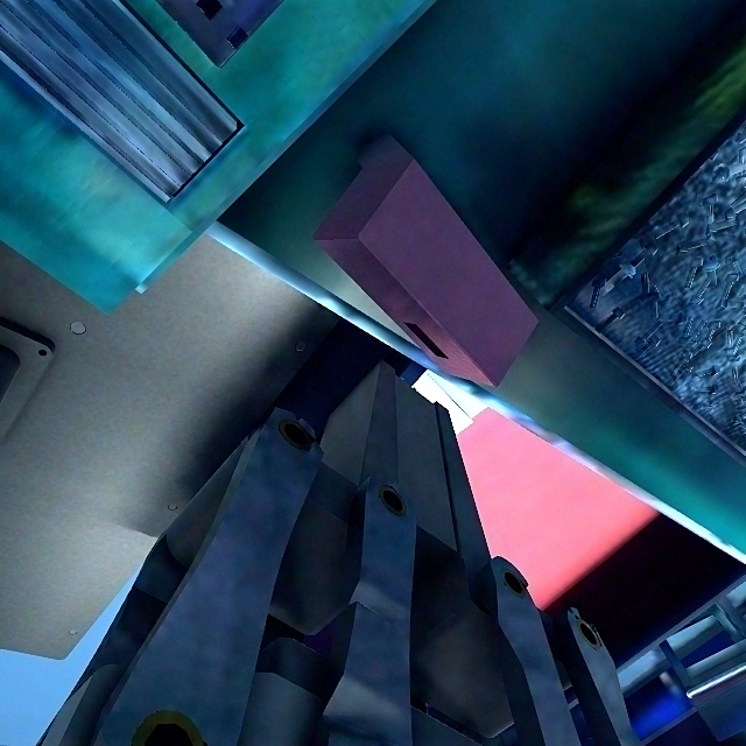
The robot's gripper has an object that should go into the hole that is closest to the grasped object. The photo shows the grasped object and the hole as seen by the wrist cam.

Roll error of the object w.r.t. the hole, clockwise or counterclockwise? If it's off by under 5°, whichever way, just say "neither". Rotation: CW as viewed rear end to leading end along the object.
counterclockwise
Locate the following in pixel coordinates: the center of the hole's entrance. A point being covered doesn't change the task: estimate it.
(426, 340)
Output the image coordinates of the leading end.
(402, 377)
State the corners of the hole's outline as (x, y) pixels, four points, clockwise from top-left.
(403, 322), (416, 324), (449, 359), (436, 355)
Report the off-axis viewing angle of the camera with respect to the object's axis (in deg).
81°
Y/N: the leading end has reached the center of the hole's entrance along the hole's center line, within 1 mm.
no
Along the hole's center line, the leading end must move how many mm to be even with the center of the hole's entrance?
13.0 mm
